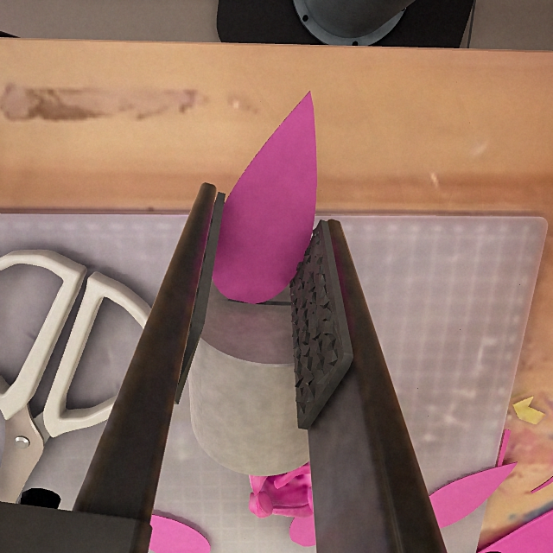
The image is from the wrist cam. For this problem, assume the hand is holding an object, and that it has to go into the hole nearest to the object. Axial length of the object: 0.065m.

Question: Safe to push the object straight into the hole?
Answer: No. Swing the object's back end 12° to the left and 3° away from the viewer, pivoting on its leading end. Move the object 9.2 mm to the right and 3.1 mm away from the viewer. Then guide it straight in.

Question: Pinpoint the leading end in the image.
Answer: [241, 300]

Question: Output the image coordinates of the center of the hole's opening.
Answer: [270, 303]

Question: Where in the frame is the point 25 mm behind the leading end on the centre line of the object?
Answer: [262, 235]

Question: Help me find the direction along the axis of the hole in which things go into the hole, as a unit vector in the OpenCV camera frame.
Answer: [-0.07, 0.81, 0.58]

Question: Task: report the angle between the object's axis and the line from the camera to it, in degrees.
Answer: 49°

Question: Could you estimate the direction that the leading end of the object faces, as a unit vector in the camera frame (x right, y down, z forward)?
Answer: [-0.28, 0.75, 0.60]

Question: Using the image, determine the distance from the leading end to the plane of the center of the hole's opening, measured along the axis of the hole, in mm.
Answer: 2.6 mm

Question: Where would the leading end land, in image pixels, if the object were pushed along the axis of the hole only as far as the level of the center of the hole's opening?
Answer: [240, 307]

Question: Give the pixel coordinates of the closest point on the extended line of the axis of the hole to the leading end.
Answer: [271, 296]
